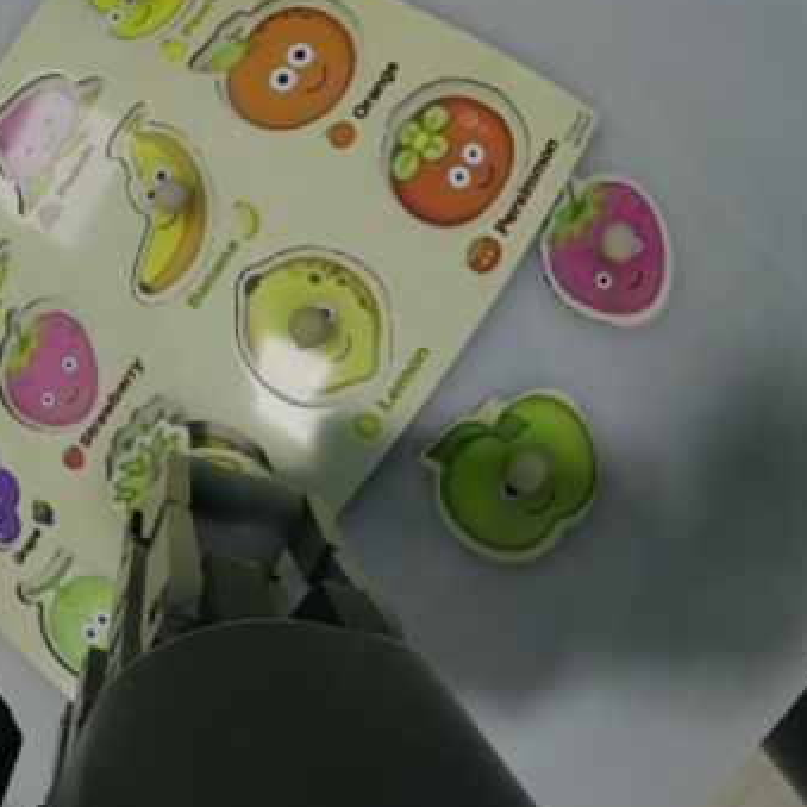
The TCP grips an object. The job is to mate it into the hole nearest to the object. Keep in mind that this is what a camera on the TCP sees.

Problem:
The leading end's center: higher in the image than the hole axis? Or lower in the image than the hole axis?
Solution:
Lower

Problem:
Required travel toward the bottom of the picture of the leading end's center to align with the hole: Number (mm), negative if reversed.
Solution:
-7

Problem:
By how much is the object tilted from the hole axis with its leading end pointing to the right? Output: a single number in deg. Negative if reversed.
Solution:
-3

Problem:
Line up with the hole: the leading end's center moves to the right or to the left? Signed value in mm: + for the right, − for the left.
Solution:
-5

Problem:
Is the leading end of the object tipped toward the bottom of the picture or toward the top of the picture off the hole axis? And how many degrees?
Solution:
1° up

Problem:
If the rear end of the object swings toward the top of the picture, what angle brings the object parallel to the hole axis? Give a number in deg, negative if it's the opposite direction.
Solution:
+1

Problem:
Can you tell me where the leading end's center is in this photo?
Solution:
(198, 507)

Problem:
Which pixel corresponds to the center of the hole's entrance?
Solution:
(188, 482)

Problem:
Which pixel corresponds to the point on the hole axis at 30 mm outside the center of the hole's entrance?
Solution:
(152, 501)

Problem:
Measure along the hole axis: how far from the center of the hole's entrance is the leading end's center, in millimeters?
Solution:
5 mm

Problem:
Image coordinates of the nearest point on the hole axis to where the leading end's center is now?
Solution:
(182, 485)

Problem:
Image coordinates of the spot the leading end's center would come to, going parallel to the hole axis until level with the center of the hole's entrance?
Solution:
(203, 503)
